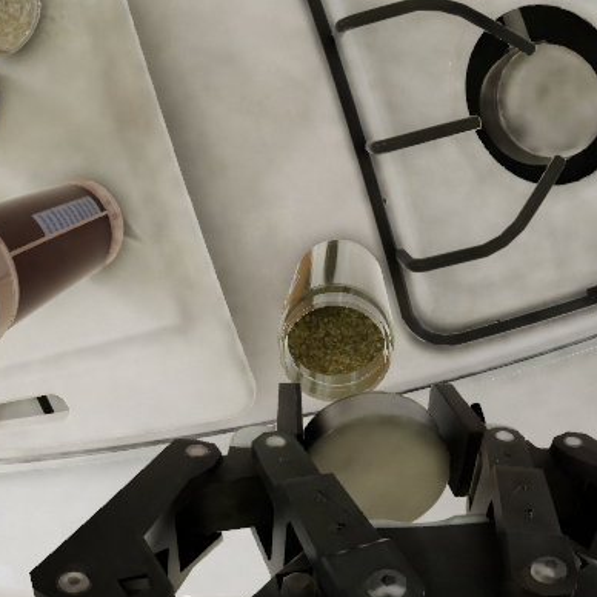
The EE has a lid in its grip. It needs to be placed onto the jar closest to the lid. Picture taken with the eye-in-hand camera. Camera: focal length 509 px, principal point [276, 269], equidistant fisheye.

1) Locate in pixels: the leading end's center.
[369, 454]
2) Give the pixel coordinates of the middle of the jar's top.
[335, 354]
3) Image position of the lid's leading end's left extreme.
[295, 457]
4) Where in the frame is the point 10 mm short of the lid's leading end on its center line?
[373, 473]
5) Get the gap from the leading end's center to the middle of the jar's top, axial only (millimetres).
34.3 mm
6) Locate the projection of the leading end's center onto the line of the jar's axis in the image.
[331, 404]
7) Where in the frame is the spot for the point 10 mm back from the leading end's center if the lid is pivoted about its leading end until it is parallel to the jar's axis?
[370, 474]
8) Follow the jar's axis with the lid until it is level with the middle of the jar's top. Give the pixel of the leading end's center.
[367, 398]
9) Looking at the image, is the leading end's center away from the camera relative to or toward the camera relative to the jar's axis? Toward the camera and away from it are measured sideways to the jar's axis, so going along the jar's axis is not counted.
away
